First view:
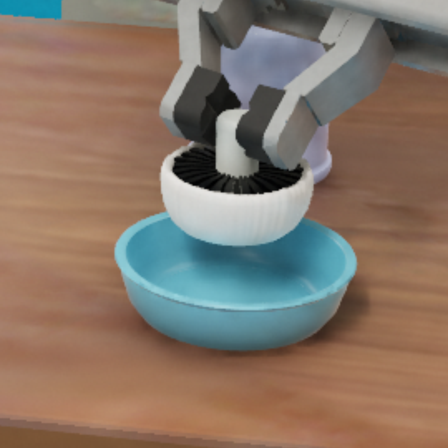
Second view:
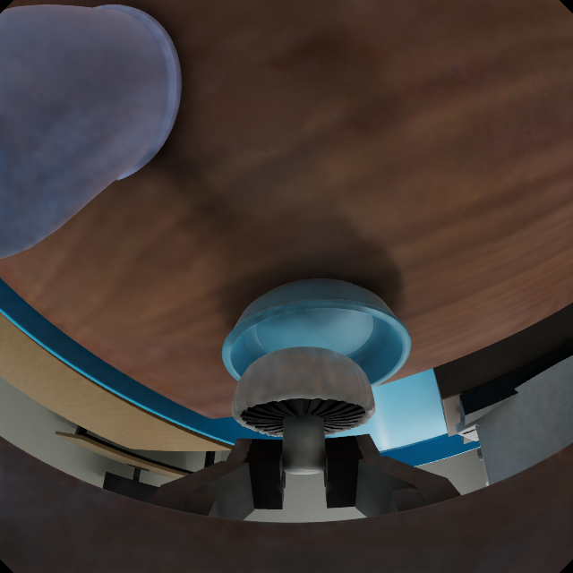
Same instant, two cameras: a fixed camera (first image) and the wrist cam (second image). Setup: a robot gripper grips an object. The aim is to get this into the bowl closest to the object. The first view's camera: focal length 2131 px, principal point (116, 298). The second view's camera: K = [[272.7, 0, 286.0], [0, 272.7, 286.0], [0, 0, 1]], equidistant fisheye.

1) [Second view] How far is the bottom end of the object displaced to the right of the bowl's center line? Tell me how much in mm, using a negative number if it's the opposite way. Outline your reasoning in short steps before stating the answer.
Leading end at (302, 370), bowl at (317, 366)
Gap along the axis ≈ 5.5 mm
Pushed straight in, it lands at (302, 357)
Its miss has a component of 14.7 px left
Scale that way ≈ 2.69 px/mm
Offset = 14.7 / 2.69 = 5.5 mm
Answer: -5.5
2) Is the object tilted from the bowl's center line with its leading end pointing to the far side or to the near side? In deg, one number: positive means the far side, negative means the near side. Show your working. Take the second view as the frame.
If it were straight, the object would be seen about 62° from end-on
It's seen about 62° from end-on
Its tail end leans 62 - 62 = 0°
Answer: 0
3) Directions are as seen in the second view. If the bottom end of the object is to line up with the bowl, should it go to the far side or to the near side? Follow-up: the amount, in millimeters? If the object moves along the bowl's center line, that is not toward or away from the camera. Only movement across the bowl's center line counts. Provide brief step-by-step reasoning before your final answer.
The second view: leading end at (302, 370), bowl at (317, 366)
The first view: leading end at (234, 224), bowl at (235, 253)
Let g be the gap along the axis, d the offset away from the second view's camera, and s the offset to the right in the second view
s ≈ -5.5 mm
In the second view it looks 1.3 mm out along the axis: 0.88 g + 0.48 d + 0.01 s = 1.3
In the first view it looks 8.7 mm out along the axis: 0.91 g - 0.36 d - 0.22 s = 8.7
Solving: g = 5.4 mm, d = -7.1 mm
Answer: far side, 7.1 mm
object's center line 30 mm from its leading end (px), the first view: (238, 132)
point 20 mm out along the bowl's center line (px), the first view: (239, 192)
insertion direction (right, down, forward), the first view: [-0.03, 0.90, 0.44]
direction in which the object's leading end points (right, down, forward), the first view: [-0.02, 0.90, 0.44]
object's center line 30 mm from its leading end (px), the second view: (304, 455)
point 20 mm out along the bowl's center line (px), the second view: (320, 415)
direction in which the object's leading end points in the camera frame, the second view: [0.01, -0.70, 0.71]
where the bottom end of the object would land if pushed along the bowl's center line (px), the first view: (233, 240)
